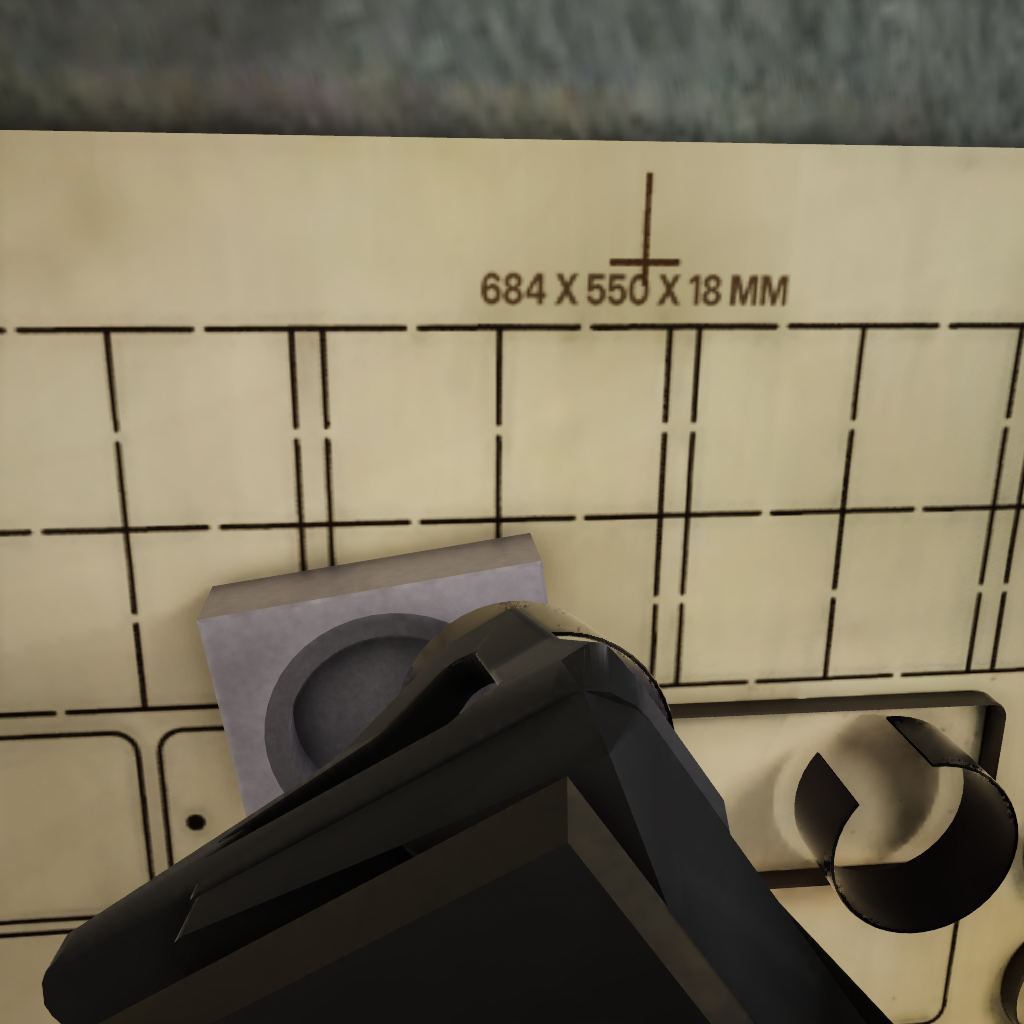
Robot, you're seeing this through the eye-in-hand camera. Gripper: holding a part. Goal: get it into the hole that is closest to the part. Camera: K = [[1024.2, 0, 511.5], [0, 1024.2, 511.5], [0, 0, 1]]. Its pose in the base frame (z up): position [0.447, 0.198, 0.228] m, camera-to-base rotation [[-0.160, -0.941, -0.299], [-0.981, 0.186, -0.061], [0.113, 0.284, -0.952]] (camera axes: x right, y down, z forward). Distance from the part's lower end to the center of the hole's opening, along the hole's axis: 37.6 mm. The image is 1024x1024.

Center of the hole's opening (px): (394, 732)
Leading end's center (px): (512, 716)
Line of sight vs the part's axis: 25°
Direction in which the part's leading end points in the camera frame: [-0.29, -0.13, 0.95]

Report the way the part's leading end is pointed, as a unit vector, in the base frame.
[-0.11, 0.20, -0.97]

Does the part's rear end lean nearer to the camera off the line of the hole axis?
Yes

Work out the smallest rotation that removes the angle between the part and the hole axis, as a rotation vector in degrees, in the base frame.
[-11, -6, 0]

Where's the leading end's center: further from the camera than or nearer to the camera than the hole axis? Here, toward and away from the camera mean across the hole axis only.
Nearer

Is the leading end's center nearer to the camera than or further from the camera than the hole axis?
Nearer

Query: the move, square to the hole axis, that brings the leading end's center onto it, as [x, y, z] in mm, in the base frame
[-18.5, 25.2, 0.0]

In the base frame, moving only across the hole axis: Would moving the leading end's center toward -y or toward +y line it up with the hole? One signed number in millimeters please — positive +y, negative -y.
25.2

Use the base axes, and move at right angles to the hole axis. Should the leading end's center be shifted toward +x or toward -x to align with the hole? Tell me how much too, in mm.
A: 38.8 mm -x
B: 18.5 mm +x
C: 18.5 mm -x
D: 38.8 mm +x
C

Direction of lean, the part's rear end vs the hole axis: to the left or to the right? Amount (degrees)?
Right, 11°
